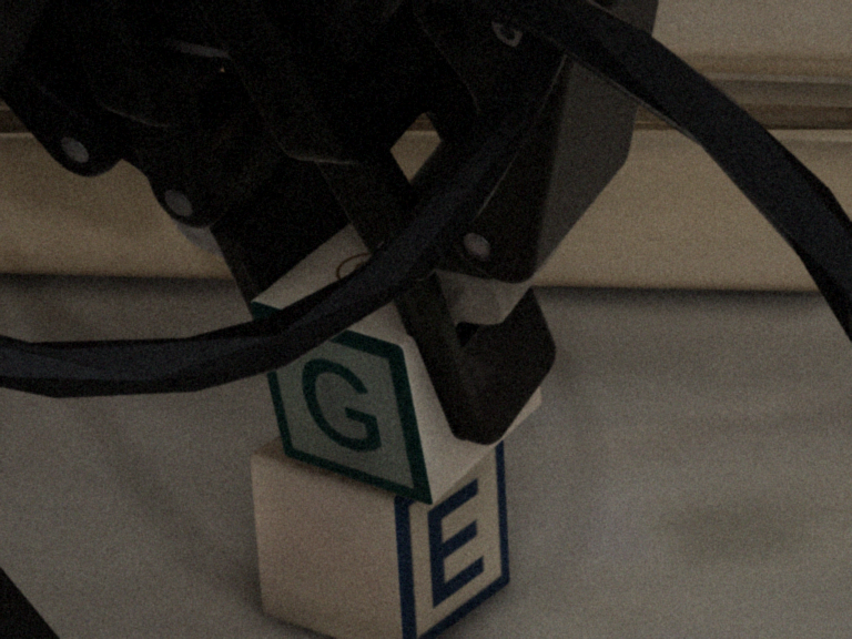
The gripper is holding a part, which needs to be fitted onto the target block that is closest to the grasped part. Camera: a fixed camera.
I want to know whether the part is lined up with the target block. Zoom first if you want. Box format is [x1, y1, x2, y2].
[70, 109, 600, 639]
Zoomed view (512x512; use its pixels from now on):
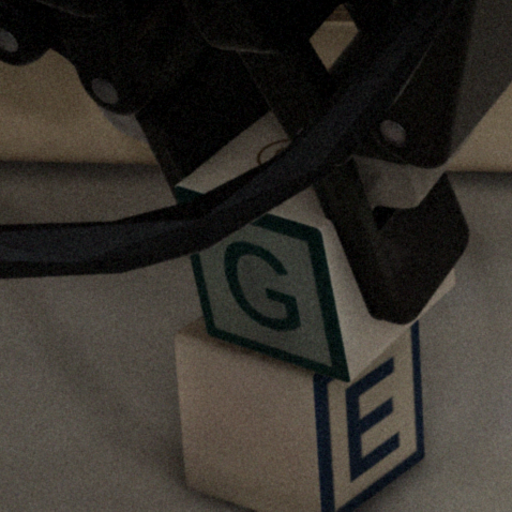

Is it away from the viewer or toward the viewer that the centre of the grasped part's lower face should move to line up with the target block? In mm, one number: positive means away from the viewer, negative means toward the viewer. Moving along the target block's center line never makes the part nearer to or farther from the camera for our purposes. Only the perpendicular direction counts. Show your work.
Leading end at (332, 311), target block at (295, 317)
Gap along the axis ≈ 6.0 mm
Pushed straight on, it lands at (334, 343)
Its miss has a component of 28.2 px toward the viewer
Scale that way ≈ 2.72 px/mm
Offset = 28.2 / 2.72 = 10.4 mm
Final answer: 10.4

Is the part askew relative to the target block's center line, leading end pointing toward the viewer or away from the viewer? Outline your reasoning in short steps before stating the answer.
If it were straight, the part would be seen about 64° from end-on
It's seen about 55° from end-on
Its top leans 64 - 55 = 9° toward the viewer, so its leading end points away from the viewer
Final answer: away

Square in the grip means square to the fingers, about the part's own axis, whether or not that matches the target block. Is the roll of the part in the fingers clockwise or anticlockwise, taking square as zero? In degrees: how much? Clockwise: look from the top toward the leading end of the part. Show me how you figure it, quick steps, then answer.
Across its leading end, its midline runs from (261, 288) to (405, 334)
Square in the fingers, that would run from (262, 288) to (405, 334)
So it's rolled about 0°
Final answer: 0°

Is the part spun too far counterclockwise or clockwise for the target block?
Clockwise

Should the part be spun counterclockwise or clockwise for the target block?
Counterclockwise

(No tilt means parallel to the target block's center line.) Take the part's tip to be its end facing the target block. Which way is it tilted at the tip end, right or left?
right

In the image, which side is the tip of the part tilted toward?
Right
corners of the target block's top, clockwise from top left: (168, 332), (277, 264), (421, 302), (315, 375)
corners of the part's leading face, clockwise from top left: (205, 337), (316, 240), (459, 284), (349, 386)
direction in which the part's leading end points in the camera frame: [0.16, 0.82, 0.55]
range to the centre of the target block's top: 50.4 cm
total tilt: 11°
